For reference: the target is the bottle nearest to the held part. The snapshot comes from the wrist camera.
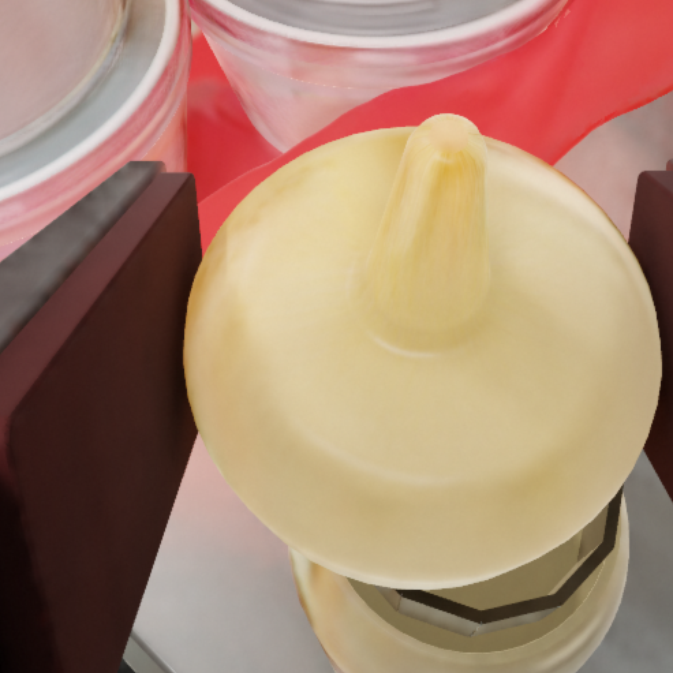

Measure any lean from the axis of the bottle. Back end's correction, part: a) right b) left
b

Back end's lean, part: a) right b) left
a

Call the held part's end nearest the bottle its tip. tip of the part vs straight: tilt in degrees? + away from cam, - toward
+6.4°

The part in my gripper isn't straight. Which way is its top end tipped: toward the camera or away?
Toward the camera.

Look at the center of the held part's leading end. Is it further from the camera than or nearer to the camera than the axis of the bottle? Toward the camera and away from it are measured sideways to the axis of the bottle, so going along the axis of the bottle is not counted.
Further

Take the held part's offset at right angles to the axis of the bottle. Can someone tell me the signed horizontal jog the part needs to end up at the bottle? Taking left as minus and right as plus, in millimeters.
+9.4 mm
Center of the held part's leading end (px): (412, 369)
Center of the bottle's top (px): (476, 464)
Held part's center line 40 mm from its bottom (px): (446, 148)
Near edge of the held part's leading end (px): (356, 581)
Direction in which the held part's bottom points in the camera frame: [0.03, 0.41, 0.91]
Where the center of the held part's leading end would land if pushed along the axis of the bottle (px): (405, 440)
